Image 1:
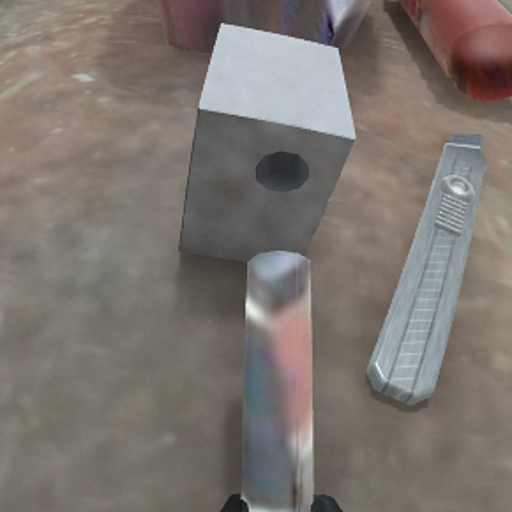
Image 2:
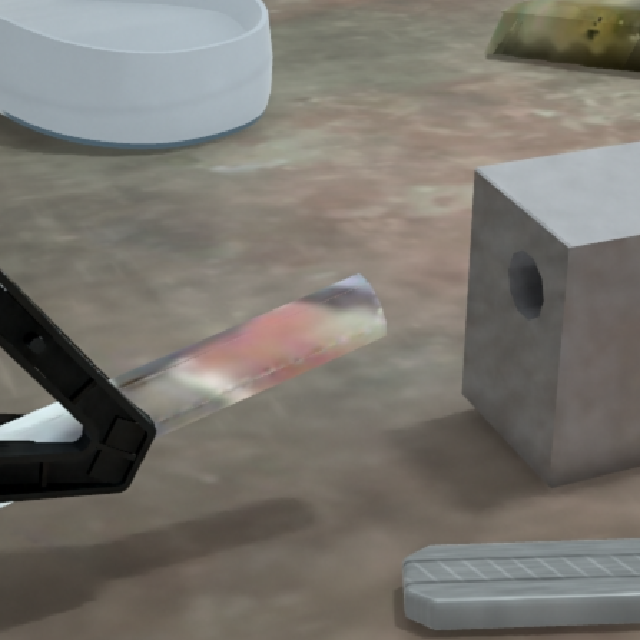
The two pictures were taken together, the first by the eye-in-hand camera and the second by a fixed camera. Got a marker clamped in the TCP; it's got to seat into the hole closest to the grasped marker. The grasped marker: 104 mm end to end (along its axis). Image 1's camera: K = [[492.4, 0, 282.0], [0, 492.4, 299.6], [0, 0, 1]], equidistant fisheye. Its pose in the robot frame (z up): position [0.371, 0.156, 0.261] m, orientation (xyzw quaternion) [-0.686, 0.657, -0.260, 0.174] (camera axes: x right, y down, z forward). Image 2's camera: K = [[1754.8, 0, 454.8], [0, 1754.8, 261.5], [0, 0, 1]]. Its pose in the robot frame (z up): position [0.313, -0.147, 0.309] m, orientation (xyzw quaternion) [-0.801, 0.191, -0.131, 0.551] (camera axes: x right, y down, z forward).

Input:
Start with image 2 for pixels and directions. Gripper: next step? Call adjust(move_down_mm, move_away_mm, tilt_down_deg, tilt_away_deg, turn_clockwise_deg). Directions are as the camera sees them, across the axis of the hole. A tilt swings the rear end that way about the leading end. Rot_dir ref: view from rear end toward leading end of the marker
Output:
adjust(1.8, 0.0, -12, -4, 0)
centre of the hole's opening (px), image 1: (282, 172)
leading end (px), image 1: (279, 265)
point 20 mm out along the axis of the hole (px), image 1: (281, 224)
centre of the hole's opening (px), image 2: (525, 285)
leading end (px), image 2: (369, 305)
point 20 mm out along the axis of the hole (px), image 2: (438, 302)
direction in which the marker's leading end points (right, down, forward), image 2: [0.86, -0.37, 0.35]
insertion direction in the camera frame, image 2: [0.89, -0.16, 0.42]
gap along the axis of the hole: 35 mm
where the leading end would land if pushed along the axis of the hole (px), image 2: (524, 276)
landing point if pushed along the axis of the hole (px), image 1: (280, 167)
